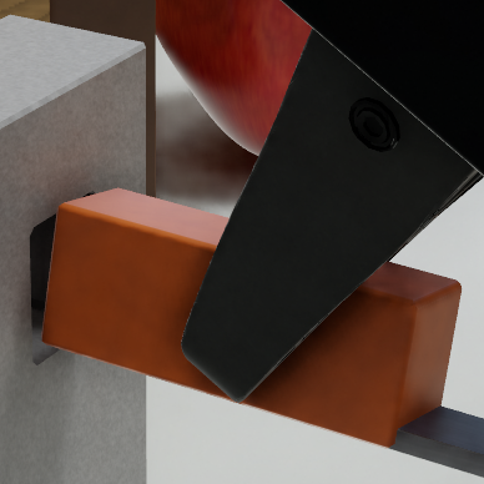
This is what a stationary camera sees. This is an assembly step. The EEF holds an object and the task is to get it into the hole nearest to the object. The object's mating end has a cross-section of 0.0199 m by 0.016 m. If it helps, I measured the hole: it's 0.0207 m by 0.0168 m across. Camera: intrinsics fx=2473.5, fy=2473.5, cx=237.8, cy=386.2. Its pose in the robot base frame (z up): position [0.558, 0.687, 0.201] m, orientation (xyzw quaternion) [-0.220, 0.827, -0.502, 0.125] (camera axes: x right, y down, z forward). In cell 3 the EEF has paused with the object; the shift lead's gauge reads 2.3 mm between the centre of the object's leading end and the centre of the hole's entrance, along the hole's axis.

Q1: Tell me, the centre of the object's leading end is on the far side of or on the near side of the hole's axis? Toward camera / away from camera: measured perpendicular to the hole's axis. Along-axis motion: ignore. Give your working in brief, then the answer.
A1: Leading end at (76, 263), hole at (65, 277)
Gap along the axis ≈ 2.3 mm
Pushed straight in, it lands at (62, 260)
Its miss has a component of 7.0 px to the near side
Scale that way ≈ 3.66 px/mm
Offset = 7.0 / 3.66 = 1.9 mm
Final answer: near side

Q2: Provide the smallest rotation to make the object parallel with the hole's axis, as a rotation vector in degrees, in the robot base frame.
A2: [0, 2, 0]

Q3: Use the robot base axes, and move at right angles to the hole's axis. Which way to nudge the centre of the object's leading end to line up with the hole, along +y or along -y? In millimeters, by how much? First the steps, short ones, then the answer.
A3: Move toward the bottom of the picture ≈ 2.2 mm, along [0.00, 0.49, -0.87]
Move to the far side ≈ 1.9 mm, along [0.00, -0.87, -0.49]
y: 2.2 × 0.49 + 1.9 × -0.87 = -0.6 mm
Final answer: -y, 0.6 mm

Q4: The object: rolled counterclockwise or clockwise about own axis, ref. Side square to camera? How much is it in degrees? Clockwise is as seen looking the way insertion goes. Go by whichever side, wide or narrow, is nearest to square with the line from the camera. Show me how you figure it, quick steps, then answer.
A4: Across its leading end, its midline runs from (67, 333) to (85, 193)
Square to the camera, that would run from (56, 334) to (96, 193)
So it's rolled about 18° counterclockwise
Final answer: counterclockwise, 18°

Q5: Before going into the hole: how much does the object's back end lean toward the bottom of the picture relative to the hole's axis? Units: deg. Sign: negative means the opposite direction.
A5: 1

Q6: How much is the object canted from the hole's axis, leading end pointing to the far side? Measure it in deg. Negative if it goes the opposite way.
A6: -1

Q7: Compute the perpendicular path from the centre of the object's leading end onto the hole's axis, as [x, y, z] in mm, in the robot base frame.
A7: [0.0, -0.6, -2.9]

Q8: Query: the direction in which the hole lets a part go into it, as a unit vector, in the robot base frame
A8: [1.00, 0.00, 0.00]

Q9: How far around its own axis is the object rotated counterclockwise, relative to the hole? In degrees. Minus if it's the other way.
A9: -12

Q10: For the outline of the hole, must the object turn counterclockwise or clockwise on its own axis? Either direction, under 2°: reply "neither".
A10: counterclockwise

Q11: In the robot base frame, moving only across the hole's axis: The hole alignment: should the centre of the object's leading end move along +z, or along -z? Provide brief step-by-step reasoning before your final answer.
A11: Move toward the bottom of the picture ≈ 2.2 mm, along [0.00, 0.49, -0.87]
Move to the far side ≈ 1.9 mm, along [0.00, -0.87, -0.49]
z: 2.2 × -0.87 + 1.9 × -0.49 = -2.8 mm
Final answer: -z
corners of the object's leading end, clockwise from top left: (54, 201), (115, 185), (97, 322), (36, 344)
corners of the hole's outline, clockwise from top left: (29, 230), (96, 187), (98, 322), (32, 368)
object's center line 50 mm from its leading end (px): (407, 359)
